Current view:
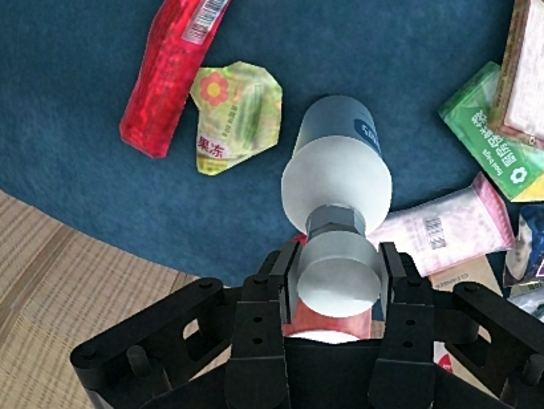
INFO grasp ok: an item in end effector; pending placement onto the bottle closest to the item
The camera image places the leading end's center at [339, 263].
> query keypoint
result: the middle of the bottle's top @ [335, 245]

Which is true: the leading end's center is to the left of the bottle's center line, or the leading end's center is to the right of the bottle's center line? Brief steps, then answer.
Leading end at [339, 263], bottle at [335, 245]
Gap along the axis ≈ 16.4 mm
Pushed straight on, it lands at [339, 239]
Its miss has a component of 4.0 px right
Scale that way ≈ 2.04 px/mm
Offset = 4.0 / 2.04 = 2.0 mm
Answer: right

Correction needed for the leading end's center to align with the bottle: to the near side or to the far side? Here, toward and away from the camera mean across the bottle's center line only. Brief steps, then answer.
Leading end at [339, 263], bottle at [335, 245]
Gap along the axis ≈ 16.4 mm
Pushed straight on, it lands at [339, 239]
Its miss has a component of 6.2 px to the near side
Scale that way ≈ 1.5 px/mm
Offset = 6.2 / 1.5 = 4.1 mm
Answer: far side

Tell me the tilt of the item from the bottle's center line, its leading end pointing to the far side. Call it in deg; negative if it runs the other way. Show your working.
If it were straight, the item would be seen about 46° from end-on
It's seen about 39° from end-on
Its back end leans 46 - 39 = 7° to the near side, so its leading end points to the far side
Answer: 7
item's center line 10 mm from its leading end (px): [339, 278]
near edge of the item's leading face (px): [340, 230]
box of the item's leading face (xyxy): [299, 230, 379, 291]
